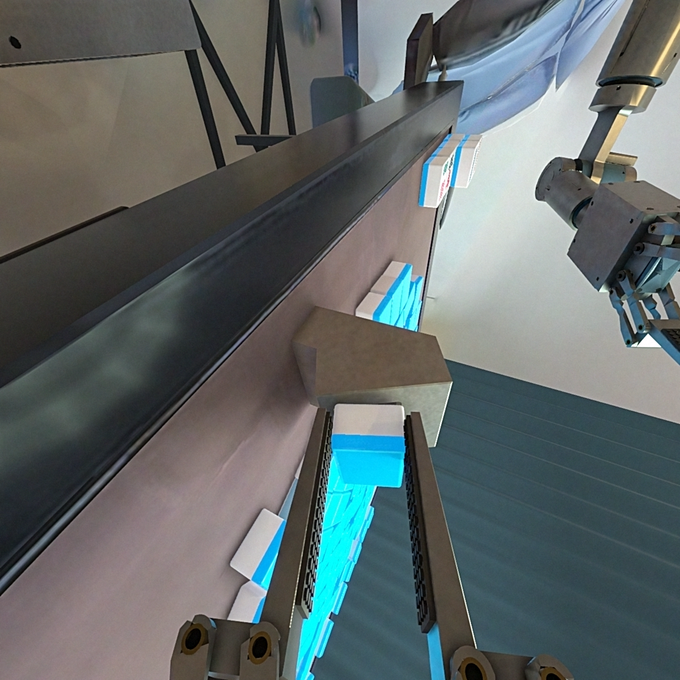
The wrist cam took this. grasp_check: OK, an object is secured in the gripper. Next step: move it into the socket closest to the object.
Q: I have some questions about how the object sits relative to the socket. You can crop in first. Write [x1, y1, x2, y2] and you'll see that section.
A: [260, 350, 420, 510]
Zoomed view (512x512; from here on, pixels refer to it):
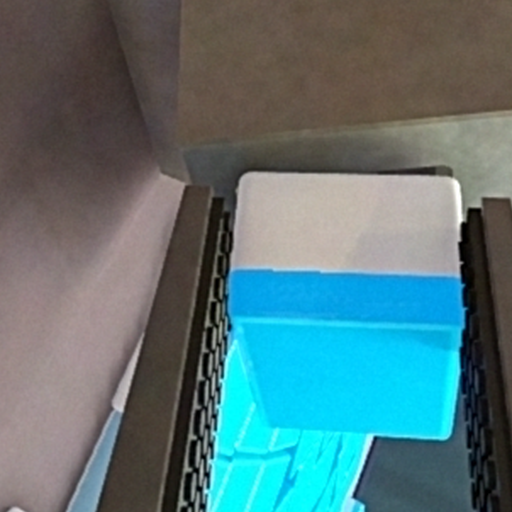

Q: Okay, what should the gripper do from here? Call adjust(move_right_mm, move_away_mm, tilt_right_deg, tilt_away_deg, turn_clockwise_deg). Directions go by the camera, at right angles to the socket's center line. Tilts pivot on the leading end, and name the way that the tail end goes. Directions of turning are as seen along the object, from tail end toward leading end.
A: adjust(-0.3, 5.7, 7, 1, -1)

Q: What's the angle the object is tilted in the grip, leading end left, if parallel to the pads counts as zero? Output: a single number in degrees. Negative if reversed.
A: 0
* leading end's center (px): [352, 246]
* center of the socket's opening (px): [350, 247]
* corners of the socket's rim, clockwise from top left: [234, 184], [453, 164], [445, 298], [267, 313]
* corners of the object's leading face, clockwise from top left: [238, 169], [459, 173], [446, 311], [267, 303]
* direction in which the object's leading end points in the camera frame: [0.09, -0.72, 0.69]
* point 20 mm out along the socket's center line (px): [361, 351]
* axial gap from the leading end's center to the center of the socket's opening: 2.8 mm
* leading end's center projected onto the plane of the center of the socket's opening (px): [350, 232]
